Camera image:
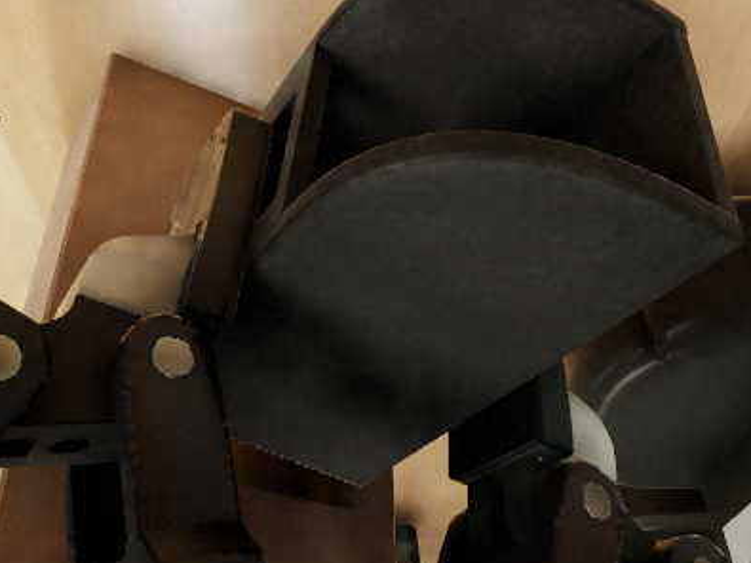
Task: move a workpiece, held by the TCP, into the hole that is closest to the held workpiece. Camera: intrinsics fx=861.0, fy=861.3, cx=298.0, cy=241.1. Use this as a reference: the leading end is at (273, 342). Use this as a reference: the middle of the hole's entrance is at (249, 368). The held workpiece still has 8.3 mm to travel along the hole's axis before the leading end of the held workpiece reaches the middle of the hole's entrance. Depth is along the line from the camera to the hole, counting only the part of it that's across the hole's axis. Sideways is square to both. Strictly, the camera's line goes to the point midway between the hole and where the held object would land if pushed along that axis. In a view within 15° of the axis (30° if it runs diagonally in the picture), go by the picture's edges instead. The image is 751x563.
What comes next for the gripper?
Roll the workpiece 7 degrees anticlockwise, as seen from its rear end. Move the workpiece 2.0 mm nearer to the camera. Then guide it straight in.
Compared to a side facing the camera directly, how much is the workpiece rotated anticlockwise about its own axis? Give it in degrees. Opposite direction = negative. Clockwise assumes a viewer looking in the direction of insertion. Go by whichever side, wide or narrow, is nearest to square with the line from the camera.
+28
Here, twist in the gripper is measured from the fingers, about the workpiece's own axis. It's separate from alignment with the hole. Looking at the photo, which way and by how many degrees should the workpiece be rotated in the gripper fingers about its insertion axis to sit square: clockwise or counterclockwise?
counterclockwise, 4°
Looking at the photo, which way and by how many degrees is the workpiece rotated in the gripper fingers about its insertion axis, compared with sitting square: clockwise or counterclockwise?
clockwise, 4°
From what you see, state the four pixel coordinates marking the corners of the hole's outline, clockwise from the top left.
(153, 236), (352, 301), (354, 512), (114, 456)
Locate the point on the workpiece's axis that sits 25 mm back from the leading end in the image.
(340, 274)
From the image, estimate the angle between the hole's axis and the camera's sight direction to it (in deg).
37
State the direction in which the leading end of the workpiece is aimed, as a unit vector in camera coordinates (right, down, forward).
[-0.48, 0.53, 0.70]
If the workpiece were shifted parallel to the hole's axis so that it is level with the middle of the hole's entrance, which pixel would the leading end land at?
(254, 361)
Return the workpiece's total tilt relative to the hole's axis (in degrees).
1
